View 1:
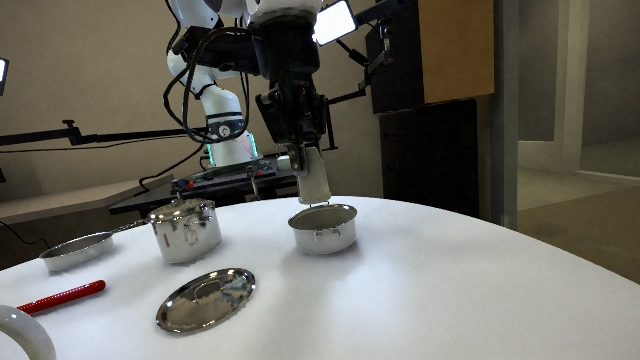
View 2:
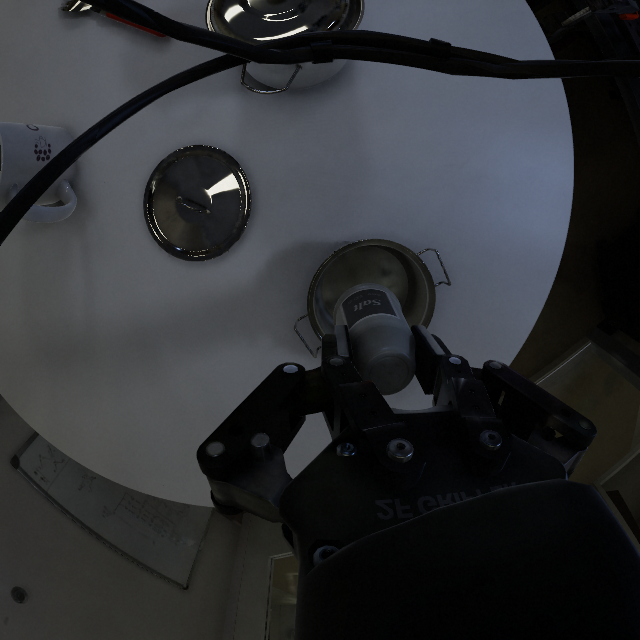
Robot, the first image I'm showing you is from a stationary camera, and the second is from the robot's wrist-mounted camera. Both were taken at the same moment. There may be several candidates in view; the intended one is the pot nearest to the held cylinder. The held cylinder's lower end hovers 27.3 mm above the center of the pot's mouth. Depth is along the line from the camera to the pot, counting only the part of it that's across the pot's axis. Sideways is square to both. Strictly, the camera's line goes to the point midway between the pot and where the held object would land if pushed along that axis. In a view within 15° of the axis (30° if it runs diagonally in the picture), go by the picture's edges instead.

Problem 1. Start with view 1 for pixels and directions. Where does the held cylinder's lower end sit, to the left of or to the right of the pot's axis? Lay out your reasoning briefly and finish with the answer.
Leading end at (315, 199), pot at (322, 215)
Gap along the axis ≈ 27.3 mm
Pushed straight in, it lands at (318, 217)
Its miss has a component of 4.6 px to the left
Scale that way ≈ 0.7 px/mm
Offset = 4.6 / 0.7 = 6.6 mm
Answer: left
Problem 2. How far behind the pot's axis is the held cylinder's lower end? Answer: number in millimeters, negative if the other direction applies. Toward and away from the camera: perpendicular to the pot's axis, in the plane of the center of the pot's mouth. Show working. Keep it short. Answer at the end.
View 1: leading end at (315, 199), pot at (322, 215)
View 2: leading end at (367, 315), pot at (373, 305)
Let g be the gap along the axis, d the offset away from view 1's camera, and s the offset to the right in view 1
s ≈ -6.6 mm
In view 1 it looks 23.5 mm out along the axis: 0.94 g + 0.34 d = 23.5
In view 2 it looks -6.7 mm across the axis (right is positive): 1.0 d + 0.02 s = -6.7
Solving: g = 27.4 mm, d = -6.6 mm
Answer: -6.6
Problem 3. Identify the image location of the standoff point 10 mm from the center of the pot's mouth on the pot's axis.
(321, 208)
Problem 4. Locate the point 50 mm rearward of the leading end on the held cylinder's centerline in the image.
(309, 164)
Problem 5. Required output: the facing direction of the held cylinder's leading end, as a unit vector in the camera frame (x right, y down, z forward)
[0.16, 0.97, 0.21]
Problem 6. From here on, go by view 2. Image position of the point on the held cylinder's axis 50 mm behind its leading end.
(380, 352)
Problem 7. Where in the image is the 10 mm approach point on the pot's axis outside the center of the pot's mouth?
(375, 309)
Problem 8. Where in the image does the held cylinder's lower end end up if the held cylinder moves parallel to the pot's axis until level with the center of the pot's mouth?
(361, 301)
